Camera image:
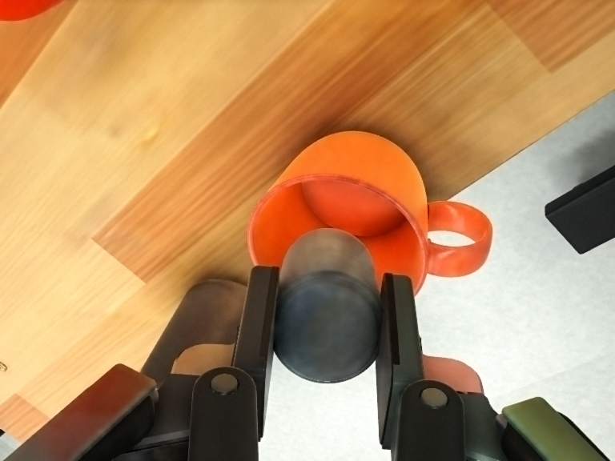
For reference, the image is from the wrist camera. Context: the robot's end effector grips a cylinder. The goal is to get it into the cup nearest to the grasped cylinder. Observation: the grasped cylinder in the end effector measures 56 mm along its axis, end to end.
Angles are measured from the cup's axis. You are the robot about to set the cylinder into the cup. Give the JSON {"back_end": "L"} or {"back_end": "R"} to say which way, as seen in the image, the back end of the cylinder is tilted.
{"back_end": "R"}

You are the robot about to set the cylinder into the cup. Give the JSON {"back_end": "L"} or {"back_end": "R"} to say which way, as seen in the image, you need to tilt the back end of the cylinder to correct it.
{"back_end": "L"}

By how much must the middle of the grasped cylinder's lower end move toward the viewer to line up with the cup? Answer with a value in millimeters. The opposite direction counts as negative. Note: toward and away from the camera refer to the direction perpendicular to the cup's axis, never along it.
1

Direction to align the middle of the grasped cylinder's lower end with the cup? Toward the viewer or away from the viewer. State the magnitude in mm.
toward, 1 mm

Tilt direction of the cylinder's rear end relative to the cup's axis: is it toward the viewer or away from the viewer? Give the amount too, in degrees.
toward, 27 degrees

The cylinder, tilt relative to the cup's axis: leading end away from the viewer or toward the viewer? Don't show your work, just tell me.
away

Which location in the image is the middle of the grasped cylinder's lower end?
(328, 272)

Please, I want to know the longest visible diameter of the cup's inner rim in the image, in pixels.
173 px

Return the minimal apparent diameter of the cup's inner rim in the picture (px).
133 px

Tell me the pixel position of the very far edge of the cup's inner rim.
(314, 312)

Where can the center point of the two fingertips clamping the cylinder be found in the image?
(327, 301)

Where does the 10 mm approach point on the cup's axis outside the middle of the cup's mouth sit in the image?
(328, 274)

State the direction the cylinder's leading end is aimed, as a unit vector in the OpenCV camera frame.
[0.03, -0.20, 0.98]

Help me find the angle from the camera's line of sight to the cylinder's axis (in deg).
15 degrees

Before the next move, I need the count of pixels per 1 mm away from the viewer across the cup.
2.4

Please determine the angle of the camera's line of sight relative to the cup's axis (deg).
40 degrees

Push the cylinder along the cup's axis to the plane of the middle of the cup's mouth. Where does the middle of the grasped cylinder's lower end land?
(334, 255)

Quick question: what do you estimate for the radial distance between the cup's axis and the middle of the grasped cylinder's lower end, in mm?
1 mm
